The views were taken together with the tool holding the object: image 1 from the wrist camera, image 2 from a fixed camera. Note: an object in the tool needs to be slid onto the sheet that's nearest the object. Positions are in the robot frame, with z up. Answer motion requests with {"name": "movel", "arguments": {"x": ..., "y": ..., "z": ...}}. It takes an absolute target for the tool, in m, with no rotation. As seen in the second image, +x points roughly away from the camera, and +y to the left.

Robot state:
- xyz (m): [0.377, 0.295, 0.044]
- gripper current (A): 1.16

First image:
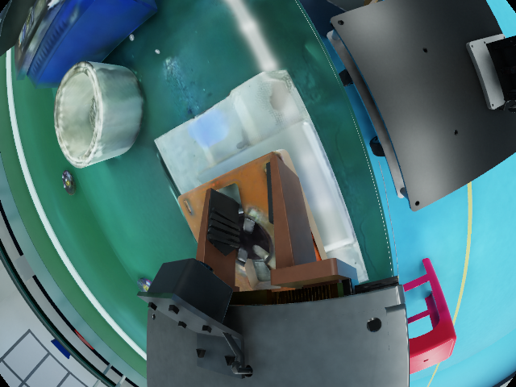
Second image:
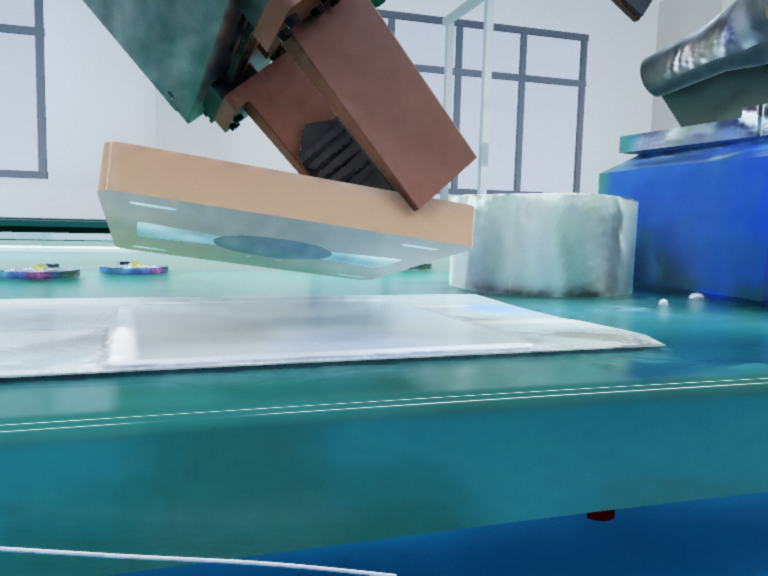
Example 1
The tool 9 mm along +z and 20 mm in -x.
{"name": "movel", "arguments": {"x": 0.357, "y": 0.295, "z": 0.053}}
